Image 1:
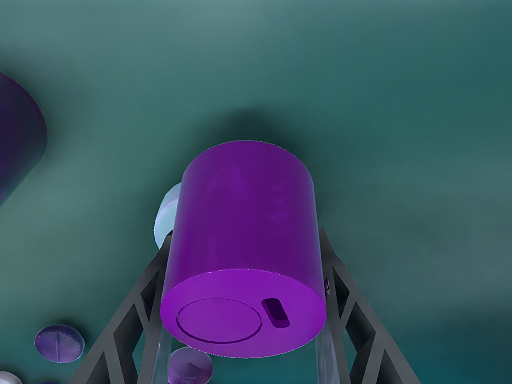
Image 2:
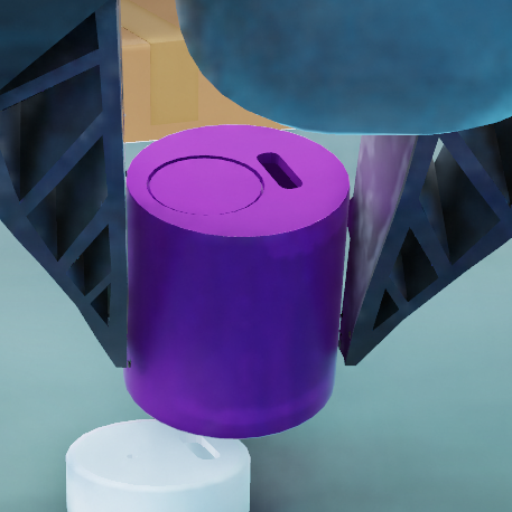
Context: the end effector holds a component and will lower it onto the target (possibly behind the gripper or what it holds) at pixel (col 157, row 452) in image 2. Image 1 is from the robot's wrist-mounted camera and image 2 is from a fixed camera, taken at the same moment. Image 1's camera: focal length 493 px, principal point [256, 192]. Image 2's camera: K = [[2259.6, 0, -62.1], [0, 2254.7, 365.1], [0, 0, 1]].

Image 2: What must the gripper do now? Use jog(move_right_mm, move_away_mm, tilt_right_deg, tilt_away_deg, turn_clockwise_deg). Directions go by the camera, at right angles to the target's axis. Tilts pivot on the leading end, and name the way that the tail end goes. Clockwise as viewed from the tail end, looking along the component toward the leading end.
jog(-9.0, -15.4, -1, 14, 0)
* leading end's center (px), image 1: [247, 191]
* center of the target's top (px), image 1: [203, 236]
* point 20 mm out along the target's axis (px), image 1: [192, 295]
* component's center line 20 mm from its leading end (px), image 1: [244, 269]
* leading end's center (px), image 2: [228, 377]
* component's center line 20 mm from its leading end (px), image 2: [234, 247]
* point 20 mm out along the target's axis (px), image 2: [156, 302]
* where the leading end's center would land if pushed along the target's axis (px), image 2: [228, 406]
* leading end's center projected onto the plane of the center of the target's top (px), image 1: [247, 181]
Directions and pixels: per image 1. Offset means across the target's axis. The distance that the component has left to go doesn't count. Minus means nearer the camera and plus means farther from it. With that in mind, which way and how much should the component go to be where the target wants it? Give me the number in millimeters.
+16 mm
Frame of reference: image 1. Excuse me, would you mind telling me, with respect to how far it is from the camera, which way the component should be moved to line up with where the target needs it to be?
Farther from the camera
